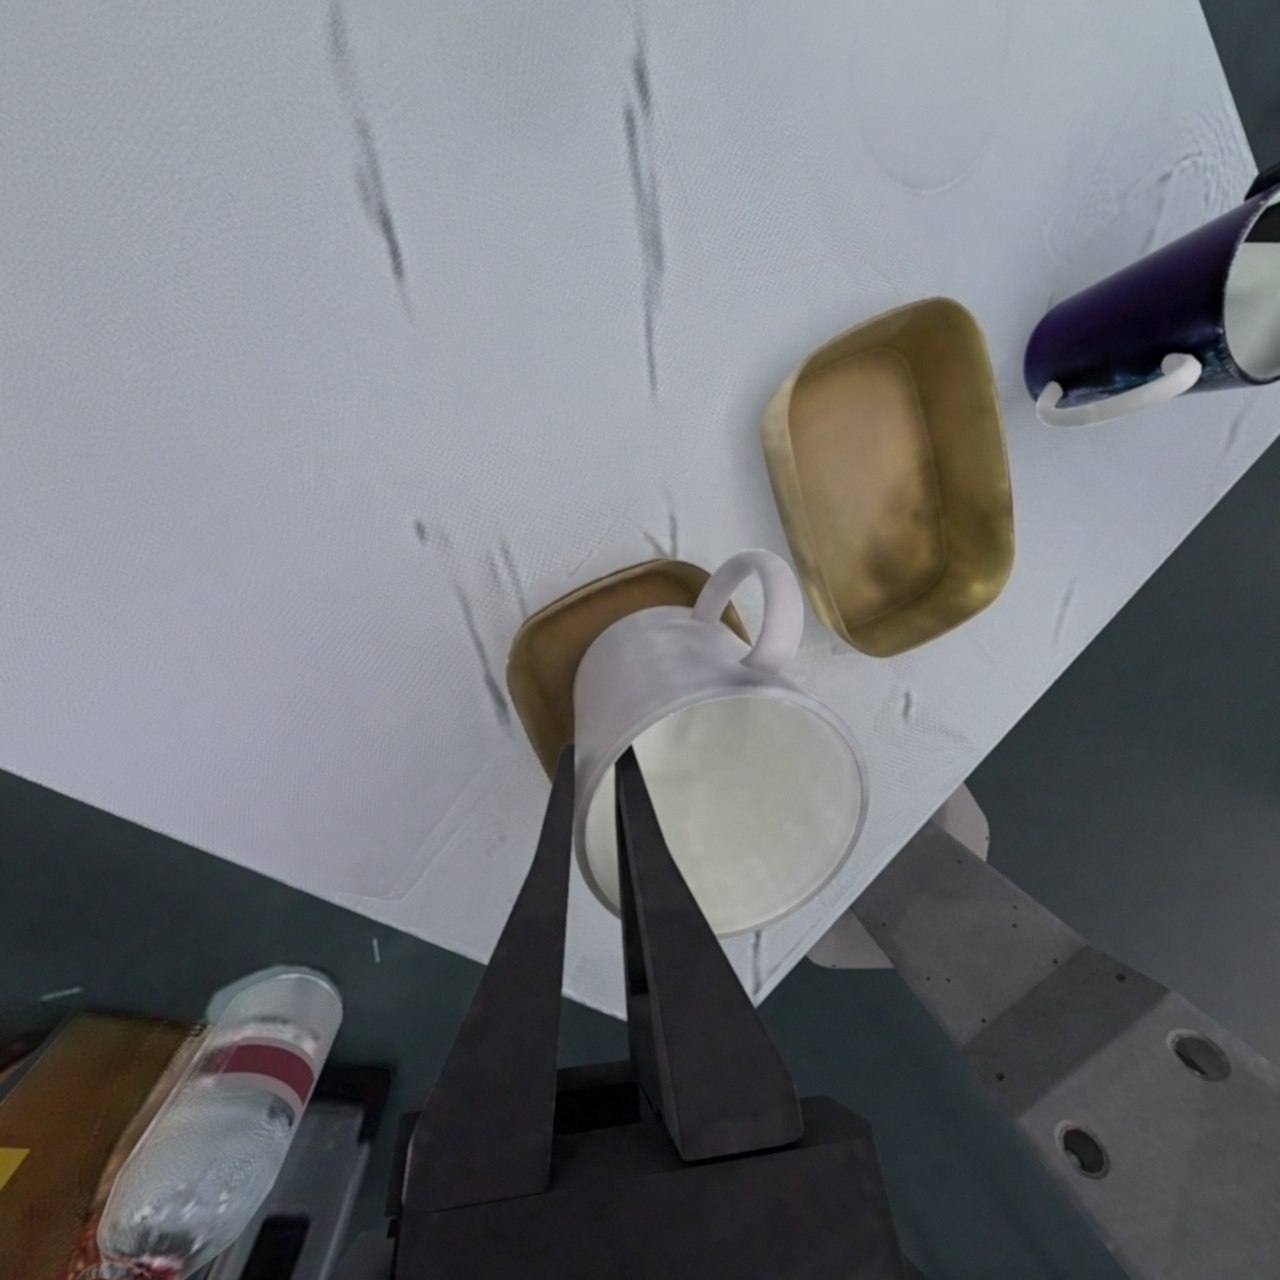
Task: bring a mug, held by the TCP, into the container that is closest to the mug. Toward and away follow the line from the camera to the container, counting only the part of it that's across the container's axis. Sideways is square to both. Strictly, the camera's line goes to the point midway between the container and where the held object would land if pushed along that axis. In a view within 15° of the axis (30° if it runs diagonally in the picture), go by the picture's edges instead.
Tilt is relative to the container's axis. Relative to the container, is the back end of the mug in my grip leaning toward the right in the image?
No

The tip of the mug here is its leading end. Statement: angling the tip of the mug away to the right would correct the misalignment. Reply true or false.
false

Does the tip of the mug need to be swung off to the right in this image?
No.

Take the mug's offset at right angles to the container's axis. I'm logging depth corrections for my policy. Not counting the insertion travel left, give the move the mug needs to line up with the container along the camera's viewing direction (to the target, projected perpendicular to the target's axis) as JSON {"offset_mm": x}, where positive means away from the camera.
{"offset_mm": 25.9}

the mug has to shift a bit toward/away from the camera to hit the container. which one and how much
away, 25.9 mm

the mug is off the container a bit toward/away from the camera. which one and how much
toward, 25.9 mm
